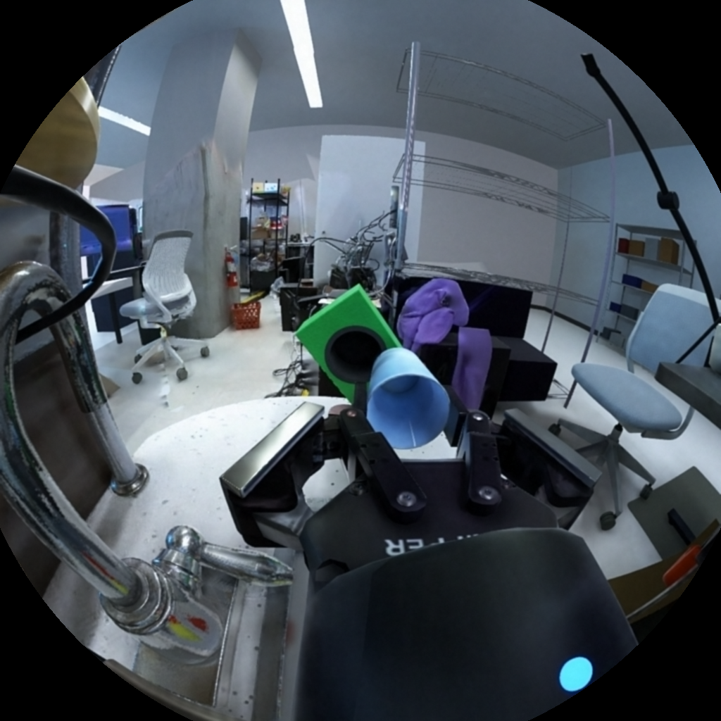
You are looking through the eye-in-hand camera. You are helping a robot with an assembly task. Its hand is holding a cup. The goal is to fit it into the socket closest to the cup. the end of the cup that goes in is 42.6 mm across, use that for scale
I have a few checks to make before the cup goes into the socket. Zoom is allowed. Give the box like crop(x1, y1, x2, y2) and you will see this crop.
crop(280, 260, 510, 490)
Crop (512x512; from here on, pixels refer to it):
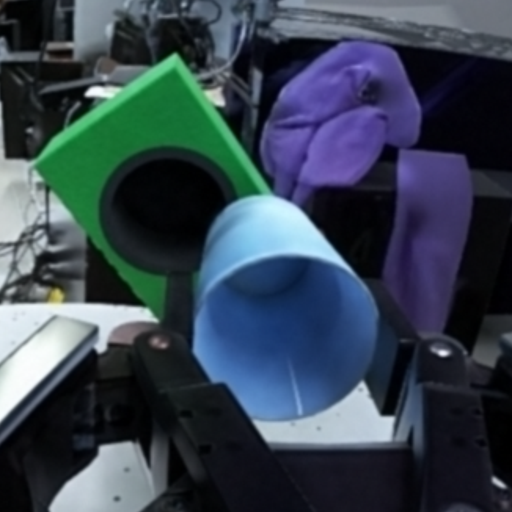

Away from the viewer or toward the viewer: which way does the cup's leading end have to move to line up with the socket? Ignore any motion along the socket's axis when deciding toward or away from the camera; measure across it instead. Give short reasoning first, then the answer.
Leading end at [260, 247], socket at [168, 214]
Gap along the axis ≈ 27.1 mm
Pushed straight in, it lands at [252, 217]
Its miss has a component of 11.9 px away from the viewer
Scale that way ≈ 2.41 px/mm
Offset = 11.9 / 2.41 = 4.9 mm
So: toward

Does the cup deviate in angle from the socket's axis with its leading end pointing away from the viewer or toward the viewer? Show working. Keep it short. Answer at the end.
If it were straight, the cup would be seen about 26° from end-on
It's seen about 22° from end-on
Its rear end leans 26 - 22 = 4° toward the viewer, so its leading end points away from the viewer
So: away

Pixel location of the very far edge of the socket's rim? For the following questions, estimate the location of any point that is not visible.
[175, 265]

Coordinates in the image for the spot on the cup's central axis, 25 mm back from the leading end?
[268, 277]

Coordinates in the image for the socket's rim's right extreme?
[227, 208]

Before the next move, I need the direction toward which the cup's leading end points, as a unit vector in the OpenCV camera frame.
[0.03, -0.33, 0.95]

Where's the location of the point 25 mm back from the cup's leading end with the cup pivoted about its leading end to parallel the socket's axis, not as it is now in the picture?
[269, 282]
